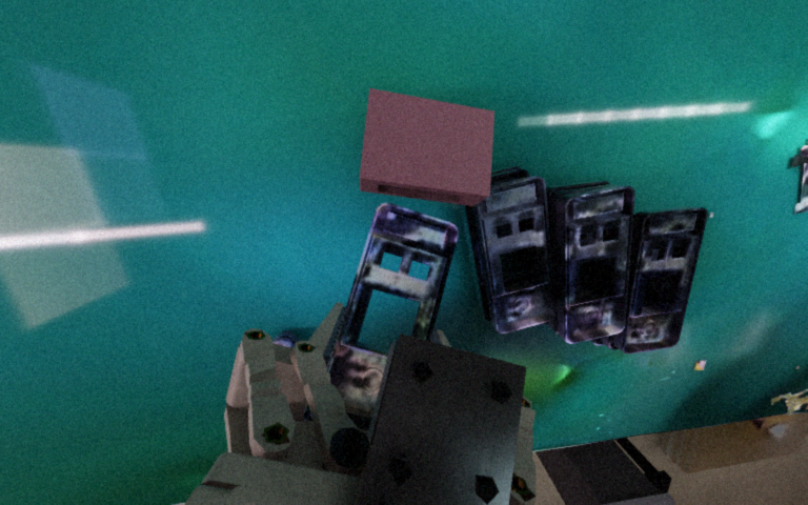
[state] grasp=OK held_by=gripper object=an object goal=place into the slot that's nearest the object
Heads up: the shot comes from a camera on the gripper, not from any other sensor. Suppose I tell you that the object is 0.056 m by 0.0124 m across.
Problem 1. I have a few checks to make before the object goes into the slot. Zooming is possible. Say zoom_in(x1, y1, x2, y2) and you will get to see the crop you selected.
zoom_in(210, 140, 570, 500)
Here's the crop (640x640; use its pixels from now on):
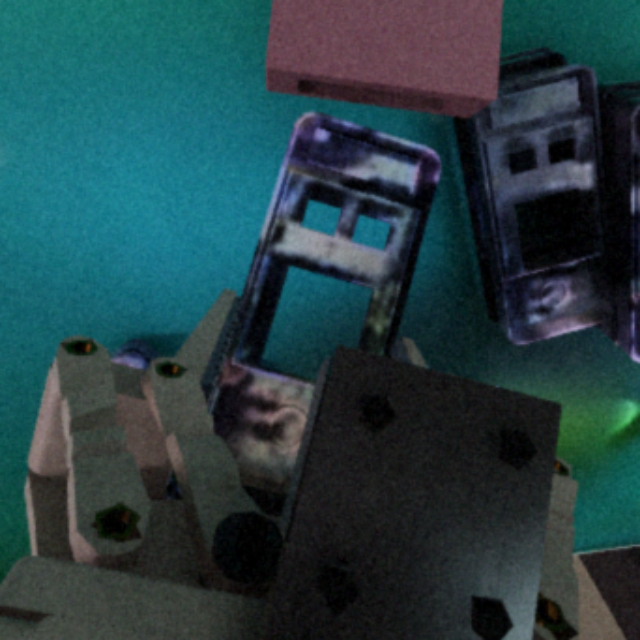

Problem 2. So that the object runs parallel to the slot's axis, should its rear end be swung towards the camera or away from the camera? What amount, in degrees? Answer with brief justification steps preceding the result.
If it were straight, the object would be seen about 75° from end-on
It's seen about 75° from end-on
Its rear end leans 75 - 75 = 0°
Final answer: 0 deg

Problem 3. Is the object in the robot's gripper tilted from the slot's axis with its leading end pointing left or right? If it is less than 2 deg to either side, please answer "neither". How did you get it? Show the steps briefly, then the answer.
Leading end at (370, 133)
50 mm back along its center line: (334, 262)
If it were straight, that would be at (359, 267)
The difference has a component of 25.6 px left
At about 2.76 px/mm, that's 25.6 / 2.76 = 9.3 mm
Its rear end leans asin(9.3 / 50) = 11° that way, so its leading end points right
Final answer: Right

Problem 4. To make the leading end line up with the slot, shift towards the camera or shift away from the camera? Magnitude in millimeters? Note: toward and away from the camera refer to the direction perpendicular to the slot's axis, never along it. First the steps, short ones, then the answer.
Leading end at (370, 133), slot at (376, 96)
Gap along the axis ≈ 11.4 mm
Pushed straight in, it lands at (373, 103)
Its miss has a component of 8.0 px away from the camera
Scale that way ≈ 0.88 px/mm
Offset = 8.0 / 0.88 = 9.1 mm
Final answer: Towards, 9.1 mm
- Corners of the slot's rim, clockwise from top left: (298, 78), (459, 101), (446, 111), (296, 91)
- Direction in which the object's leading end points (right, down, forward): [0.27, -0.95, 0.12]
